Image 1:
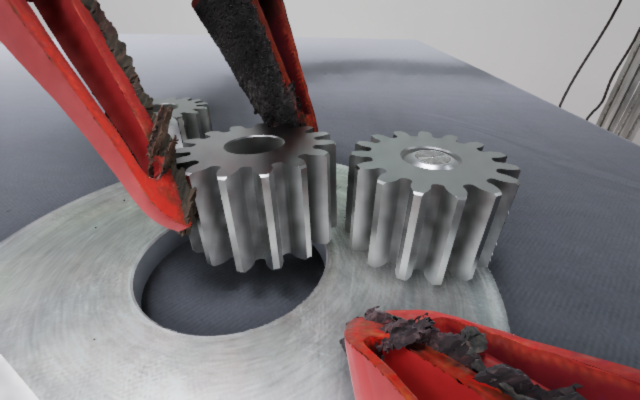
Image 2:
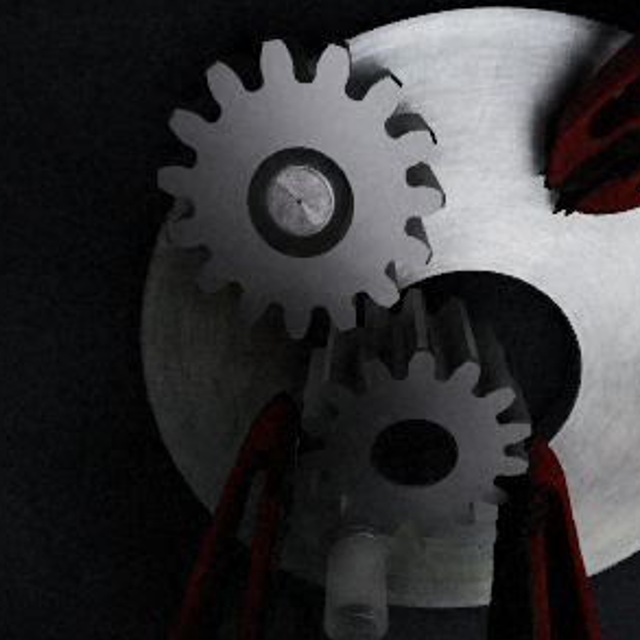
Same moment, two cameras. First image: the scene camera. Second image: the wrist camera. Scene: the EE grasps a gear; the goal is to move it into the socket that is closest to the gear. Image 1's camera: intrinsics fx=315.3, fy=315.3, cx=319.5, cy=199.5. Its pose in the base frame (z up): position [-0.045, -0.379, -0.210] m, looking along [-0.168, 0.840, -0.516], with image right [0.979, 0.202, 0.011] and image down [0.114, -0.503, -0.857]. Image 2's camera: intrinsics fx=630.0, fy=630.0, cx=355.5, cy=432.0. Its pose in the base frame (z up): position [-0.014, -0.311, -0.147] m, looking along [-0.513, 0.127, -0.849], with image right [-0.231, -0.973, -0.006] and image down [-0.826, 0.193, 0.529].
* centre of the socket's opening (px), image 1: [235, 253]
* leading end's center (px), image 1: [265, 225]
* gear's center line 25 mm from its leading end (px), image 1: [254, 144]
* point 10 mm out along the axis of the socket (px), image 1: [230, 224]
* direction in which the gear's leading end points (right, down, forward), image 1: [0.04, 0.88, 0.48]
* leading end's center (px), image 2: [408, 382]
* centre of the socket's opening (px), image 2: [461, 386]
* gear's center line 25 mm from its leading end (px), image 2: [413, 454]
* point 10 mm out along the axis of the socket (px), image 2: [467, 409]
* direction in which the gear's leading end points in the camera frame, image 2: [0.03, -0.58, 0.81]
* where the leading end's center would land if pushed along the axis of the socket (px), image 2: [407, 376]
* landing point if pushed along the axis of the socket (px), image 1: [266, 233]

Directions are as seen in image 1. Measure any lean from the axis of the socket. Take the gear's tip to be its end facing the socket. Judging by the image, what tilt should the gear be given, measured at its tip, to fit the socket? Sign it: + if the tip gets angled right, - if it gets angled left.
-2°

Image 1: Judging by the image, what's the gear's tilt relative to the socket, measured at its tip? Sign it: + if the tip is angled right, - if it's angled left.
2°

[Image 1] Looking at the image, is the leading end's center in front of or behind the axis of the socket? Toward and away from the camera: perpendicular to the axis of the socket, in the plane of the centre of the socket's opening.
behind

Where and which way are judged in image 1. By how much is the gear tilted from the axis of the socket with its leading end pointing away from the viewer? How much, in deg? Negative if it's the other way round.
-3

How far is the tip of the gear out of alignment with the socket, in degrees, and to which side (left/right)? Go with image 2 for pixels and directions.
2 degrees, right

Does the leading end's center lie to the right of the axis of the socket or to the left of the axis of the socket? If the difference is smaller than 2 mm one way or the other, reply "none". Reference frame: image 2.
left

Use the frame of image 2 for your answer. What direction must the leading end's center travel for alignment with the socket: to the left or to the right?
right

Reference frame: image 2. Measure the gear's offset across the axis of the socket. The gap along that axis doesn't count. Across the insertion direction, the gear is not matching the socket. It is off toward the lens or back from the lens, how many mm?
Toward the lens, 5.5 mm.

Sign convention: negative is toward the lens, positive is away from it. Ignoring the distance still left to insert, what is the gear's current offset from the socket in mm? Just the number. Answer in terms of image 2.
-5.5
